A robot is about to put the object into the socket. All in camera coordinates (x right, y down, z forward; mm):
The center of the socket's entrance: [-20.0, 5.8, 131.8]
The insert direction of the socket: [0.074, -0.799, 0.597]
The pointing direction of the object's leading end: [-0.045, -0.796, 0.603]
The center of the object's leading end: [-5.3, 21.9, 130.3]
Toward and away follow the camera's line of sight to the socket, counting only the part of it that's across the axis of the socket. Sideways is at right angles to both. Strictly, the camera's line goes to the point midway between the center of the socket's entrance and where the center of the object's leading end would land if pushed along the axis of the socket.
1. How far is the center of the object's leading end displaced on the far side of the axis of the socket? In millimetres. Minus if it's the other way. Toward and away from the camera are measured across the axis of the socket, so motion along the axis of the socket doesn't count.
+6
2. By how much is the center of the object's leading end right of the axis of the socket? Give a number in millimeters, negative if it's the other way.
+17
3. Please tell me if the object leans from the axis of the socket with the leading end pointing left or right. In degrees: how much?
7° left
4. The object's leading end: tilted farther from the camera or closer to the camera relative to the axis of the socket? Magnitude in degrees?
1° farther
